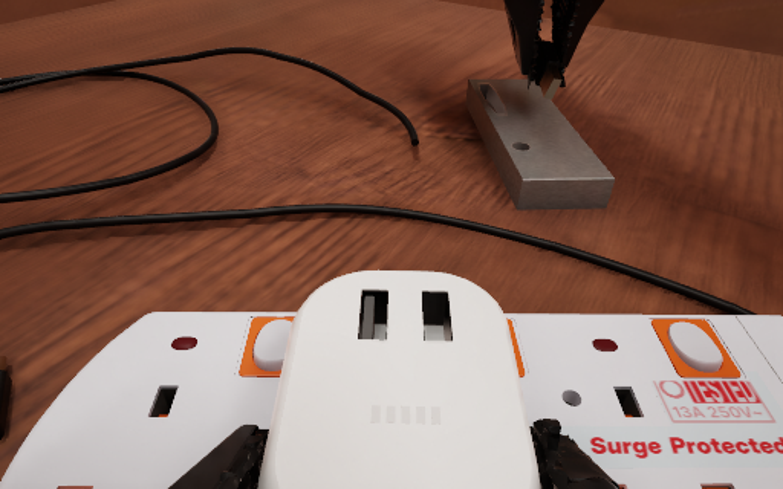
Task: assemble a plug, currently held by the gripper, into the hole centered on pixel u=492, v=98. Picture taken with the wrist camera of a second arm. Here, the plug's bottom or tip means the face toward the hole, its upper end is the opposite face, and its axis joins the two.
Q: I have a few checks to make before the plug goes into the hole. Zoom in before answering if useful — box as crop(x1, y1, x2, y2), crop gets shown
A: crop(460, 0, 630, 170)
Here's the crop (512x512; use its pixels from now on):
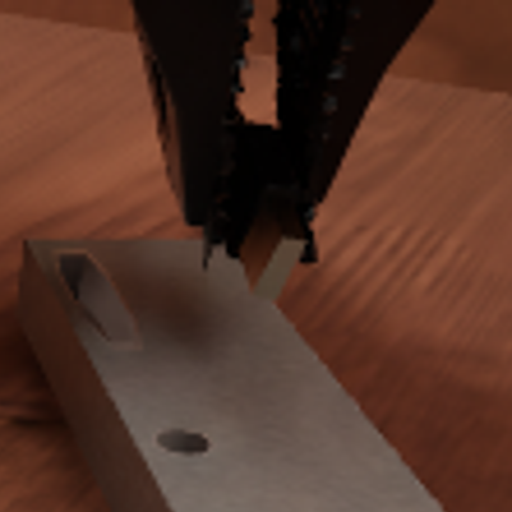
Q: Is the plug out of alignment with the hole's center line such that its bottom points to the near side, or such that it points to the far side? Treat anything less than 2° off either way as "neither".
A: far side
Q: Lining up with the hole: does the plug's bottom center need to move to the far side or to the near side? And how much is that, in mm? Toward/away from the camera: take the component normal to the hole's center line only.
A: Unclear from this view: probably between 0.0 mm and 11.0 mm to the far side. A closer look or another angle would help.
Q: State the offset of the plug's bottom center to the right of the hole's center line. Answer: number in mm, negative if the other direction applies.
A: 22.4
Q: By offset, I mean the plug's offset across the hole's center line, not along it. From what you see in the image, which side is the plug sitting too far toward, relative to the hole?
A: The right
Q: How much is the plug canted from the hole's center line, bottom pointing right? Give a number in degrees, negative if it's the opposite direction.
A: -14
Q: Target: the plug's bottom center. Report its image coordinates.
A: [233, 227]
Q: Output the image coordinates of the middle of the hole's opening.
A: [95, 296]
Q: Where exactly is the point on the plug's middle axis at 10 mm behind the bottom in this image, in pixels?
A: [257, 178]
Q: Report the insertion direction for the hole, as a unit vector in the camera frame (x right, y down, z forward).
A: [-0.03, 0.80, 0.60]
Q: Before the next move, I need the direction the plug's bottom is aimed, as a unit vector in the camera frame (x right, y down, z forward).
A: [-0.20, 0.58, 0.79]
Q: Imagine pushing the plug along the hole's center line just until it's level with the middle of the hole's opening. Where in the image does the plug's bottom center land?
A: [215, 322]
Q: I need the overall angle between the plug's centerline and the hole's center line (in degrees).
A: 19
